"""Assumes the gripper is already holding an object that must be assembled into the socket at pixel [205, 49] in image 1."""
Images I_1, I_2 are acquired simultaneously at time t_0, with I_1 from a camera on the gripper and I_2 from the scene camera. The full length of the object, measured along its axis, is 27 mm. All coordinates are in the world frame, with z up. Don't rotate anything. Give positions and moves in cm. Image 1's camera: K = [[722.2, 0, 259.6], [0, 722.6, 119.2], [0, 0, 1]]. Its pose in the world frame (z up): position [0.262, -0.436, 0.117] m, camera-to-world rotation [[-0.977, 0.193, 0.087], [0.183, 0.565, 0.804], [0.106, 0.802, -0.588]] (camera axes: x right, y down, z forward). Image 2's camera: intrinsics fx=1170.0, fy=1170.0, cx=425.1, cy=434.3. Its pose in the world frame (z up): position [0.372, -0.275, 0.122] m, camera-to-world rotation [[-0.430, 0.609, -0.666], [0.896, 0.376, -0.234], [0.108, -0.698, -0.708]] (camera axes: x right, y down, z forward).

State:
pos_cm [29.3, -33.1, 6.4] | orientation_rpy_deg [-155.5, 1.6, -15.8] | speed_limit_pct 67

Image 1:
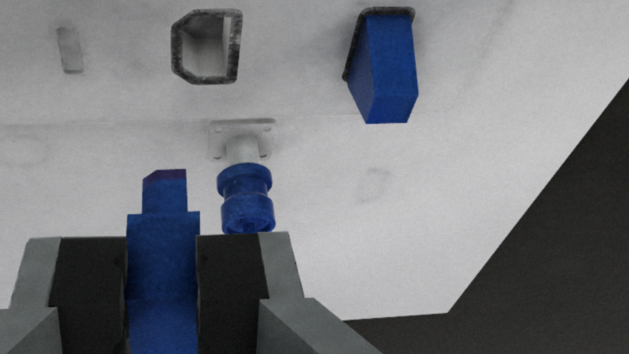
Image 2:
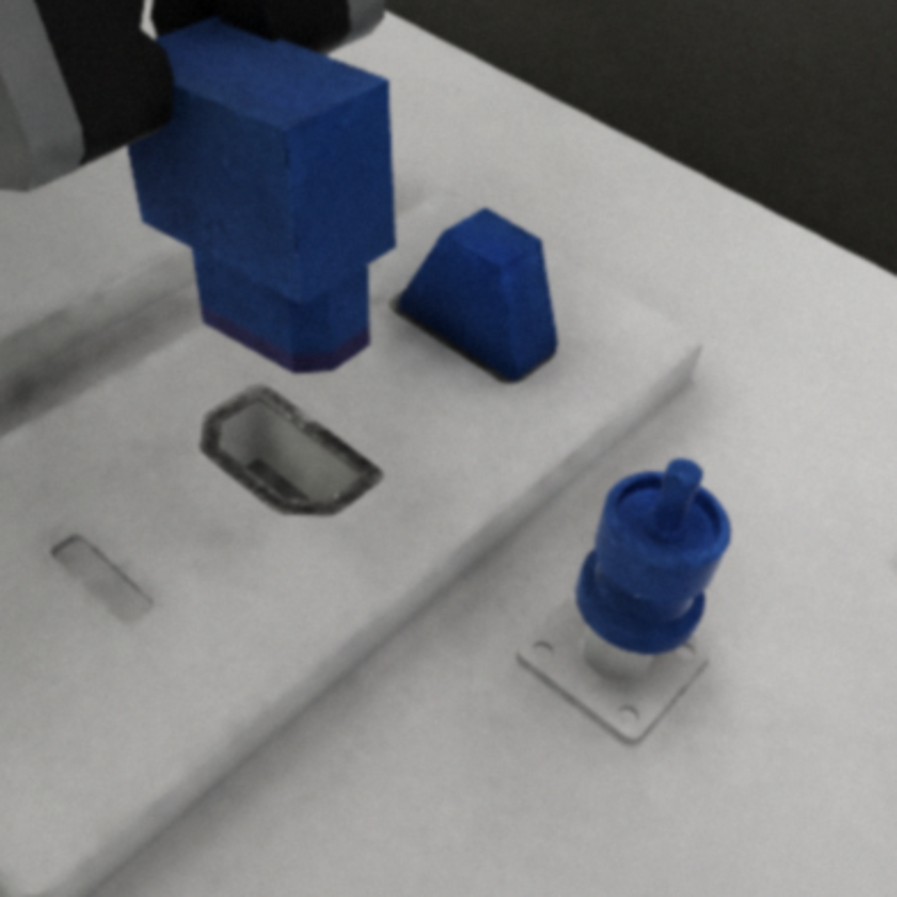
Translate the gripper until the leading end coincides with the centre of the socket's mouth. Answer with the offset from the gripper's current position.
[-1.1, -0.5, -3.1]
